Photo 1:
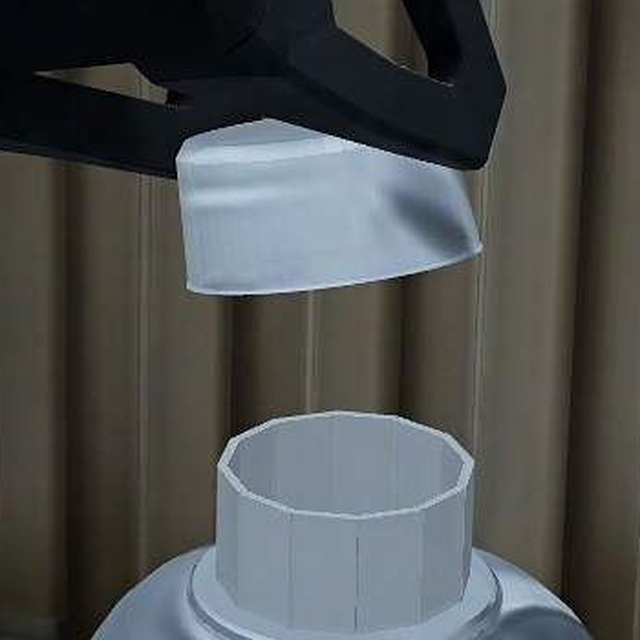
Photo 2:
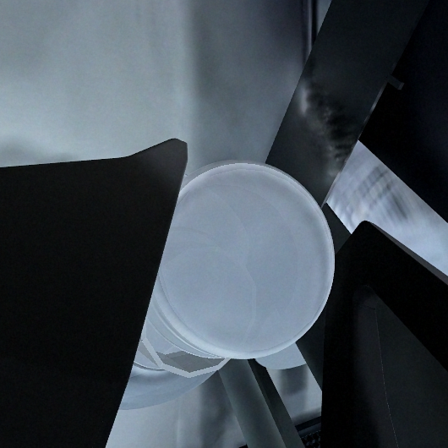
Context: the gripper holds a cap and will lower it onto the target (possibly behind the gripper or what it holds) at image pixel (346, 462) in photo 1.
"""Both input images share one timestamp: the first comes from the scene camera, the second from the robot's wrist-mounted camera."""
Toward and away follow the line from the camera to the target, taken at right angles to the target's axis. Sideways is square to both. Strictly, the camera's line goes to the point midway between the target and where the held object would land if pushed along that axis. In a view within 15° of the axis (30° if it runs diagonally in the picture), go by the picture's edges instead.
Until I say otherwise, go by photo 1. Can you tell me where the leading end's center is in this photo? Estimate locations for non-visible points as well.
(334, 265)
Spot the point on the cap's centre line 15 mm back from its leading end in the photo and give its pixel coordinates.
(320, 162)
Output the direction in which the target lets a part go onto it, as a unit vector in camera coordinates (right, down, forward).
[-0.02, 0.92, 0.38]
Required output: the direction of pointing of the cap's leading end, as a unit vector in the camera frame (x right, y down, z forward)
[0.13, 0.98, 0.15]
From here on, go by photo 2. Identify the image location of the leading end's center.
(225, 262)
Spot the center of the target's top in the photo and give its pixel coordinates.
(203, 310)
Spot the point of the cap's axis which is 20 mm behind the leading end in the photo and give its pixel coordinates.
(255, 254)
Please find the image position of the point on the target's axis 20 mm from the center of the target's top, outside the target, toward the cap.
(239, 326)
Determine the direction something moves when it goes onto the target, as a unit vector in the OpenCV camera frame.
[-0.58, 0.03, 0.81]
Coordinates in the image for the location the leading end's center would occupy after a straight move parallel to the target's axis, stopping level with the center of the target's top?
(185, 252)
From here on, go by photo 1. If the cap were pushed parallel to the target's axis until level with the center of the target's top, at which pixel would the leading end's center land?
(331, 412)
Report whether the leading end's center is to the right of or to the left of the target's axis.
Left
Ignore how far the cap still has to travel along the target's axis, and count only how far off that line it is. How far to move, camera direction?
17.4 mm toward the camera.
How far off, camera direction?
17.4 mm too far from the camera.
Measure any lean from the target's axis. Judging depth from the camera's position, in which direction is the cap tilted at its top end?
Away from the camera's position
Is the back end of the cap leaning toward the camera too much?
No
